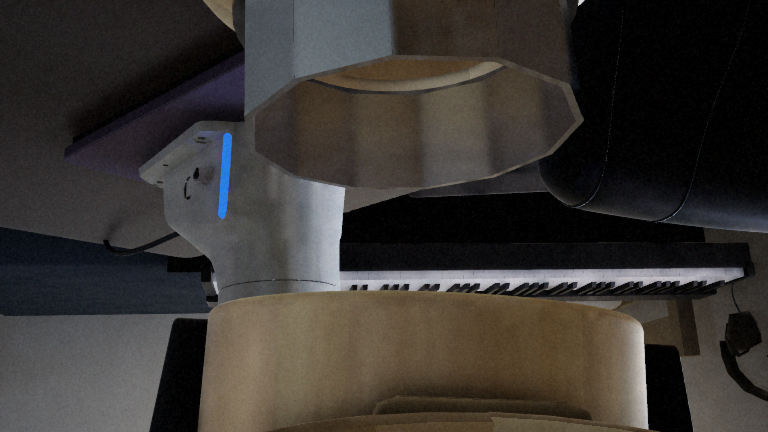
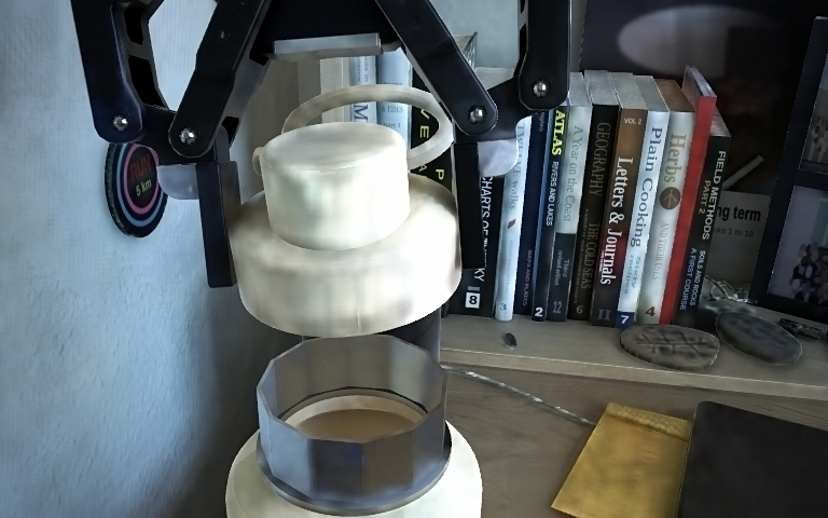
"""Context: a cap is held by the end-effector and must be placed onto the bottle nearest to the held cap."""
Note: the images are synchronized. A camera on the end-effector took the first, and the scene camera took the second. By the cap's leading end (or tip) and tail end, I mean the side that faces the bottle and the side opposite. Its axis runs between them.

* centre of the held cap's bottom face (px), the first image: [422, 321]
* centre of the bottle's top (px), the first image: [412, 135]
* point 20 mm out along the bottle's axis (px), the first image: [418, 237]
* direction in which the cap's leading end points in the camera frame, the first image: [0.04, -0.97, 0.25]
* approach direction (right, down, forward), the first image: [-0.04, -0.96, 0.28]
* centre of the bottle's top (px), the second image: [354, 381]
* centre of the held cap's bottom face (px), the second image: [351, 277]
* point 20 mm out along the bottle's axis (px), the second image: [353, 330]
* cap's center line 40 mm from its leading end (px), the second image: [338, 159]
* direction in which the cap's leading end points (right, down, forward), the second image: [0.06, 0.88, 0.47]
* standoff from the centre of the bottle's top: 36.1 mm
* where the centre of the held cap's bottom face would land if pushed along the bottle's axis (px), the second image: [353, 371]
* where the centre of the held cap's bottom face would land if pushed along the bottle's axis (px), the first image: [410, 123]
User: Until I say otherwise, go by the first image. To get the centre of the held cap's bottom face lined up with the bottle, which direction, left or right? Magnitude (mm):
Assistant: right, 0.2 mm
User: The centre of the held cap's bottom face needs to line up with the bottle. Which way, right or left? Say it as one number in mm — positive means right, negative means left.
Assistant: +0.2
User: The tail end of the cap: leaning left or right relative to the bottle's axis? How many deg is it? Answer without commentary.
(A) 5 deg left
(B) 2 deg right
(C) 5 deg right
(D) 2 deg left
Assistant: A
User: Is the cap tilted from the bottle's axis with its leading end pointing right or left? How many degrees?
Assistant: right, 5 deg
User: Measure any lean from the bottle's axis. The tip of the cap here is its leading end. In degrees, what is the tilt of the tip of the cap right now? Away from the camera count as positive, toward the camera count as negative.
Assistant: -2°
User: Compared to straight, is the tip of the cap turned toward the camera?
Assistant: Yes
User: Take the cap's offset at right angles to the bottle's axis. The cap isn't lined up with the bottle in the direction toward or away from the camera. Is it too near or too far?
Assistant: Too near
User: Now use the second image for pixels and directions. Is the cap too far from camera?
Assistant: Yes
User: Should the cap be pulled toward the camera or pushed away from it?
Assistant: pulled
